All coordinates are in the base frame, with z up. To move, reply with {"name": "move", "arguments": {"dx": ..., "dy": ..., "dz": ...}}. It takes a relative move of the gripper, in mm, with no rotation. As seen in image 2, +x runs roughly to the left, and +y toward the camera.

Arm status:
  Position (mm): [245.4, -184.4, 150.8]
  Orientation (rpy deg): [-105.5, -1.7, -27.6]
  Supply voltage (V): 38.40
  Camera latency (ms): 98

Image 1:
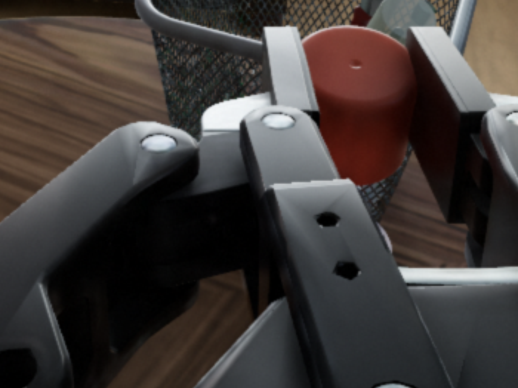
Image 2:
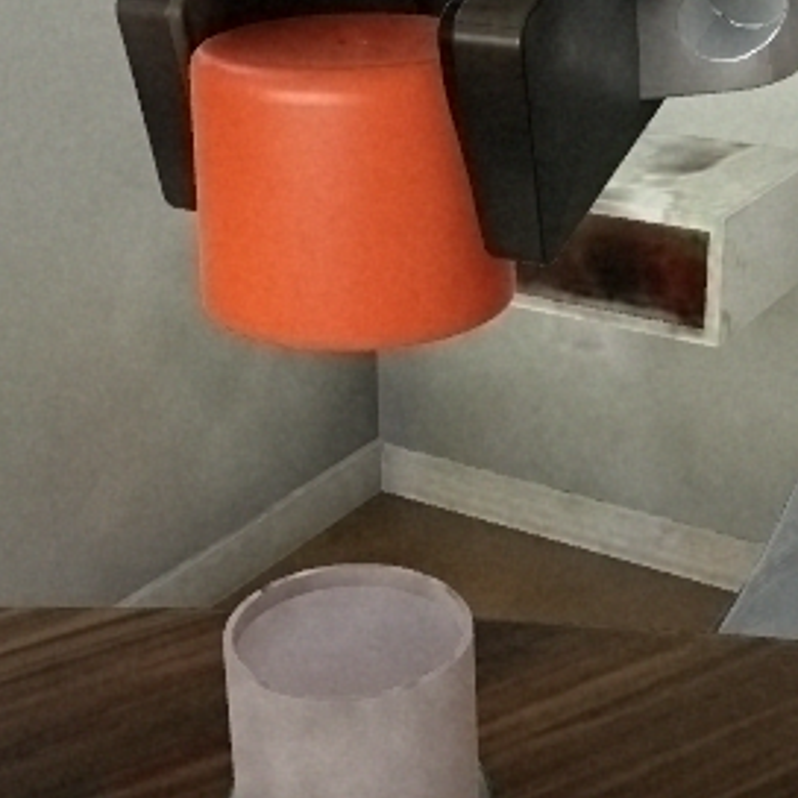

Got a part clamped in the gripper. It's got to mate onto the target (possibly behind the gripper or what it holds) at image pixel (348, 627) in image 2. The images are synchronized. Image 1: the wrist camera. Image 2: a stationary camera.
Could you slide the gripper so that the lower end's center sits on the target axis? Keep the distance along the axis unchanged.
{"name": "move", "arguments": {"dx": 2.8, "dy": -3.2, "dz": 0.0}}
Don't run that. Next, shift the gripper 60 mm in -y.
{"name": "move", "arguments": {"dx": 0.0, "dy": -60.0, "dz": 0.0}}
